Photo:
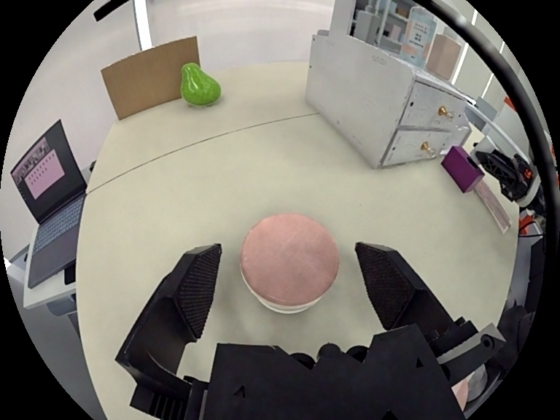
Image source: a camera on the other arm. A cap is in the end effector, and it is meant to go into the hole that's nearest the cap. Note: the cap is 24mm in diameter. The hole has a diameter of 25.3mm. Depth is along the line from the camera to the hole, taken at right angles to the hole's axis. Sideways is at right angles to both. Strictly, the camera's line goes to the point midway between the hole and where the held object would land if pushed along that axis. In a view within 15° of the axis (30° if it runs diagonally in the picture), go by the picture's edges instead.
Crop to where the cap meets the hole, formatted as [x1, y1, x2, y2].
[430, 100, 530, 200]
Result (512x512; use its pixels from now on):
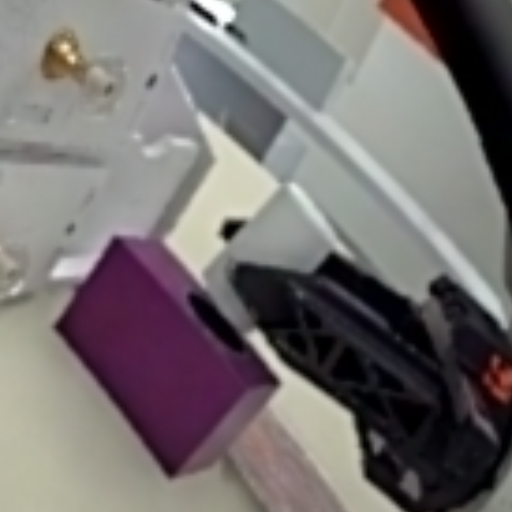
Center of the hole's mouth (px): (216,322)
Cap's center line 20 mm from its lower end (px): (267,260)
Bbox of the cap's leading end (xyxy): [201, 270, 251, 335]
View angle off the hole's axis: 74.4 degrees
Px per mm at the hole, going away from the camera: 0.8
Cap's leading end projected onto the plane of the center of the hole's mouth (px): (214,320)

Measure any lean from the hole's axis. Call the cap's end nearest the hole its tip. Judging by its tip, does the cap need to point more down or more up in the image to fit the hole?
down

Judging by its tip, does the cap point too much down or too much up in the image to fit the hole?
up

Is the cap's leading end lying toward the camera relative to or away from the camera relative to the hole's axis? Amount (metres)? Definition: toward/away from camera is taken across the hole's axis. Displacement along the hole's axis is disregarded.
Unclear from this view: somewhere between 0.004 m toward and 0.015 m away. A closer look or another angle would help.
